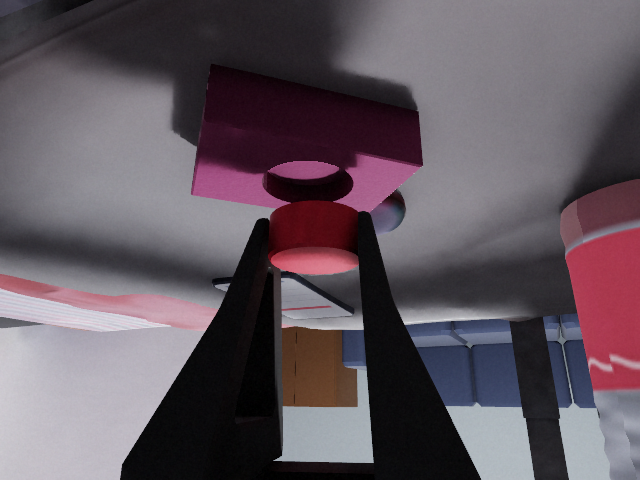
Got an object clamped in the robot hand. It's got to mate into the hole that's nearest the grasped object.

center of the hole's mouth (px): (307, 184)
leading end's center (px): (315, 220)
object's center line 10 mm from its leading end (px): (315, 249)
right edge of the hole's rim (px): (353, 185)
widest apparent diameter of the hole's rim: 92 px
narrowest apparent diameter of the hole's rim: 44 px
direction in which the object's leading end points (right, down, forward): [0.00, -0.93, 0.36]
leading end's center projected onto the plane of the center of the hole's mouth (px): (316, 177)
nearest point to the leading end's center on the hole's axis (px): (306, 226)
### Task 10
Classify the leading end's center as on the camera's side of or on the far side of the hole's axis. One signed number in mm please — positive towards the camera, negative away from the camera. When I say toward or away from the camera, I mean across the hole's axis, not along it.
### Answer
5.3
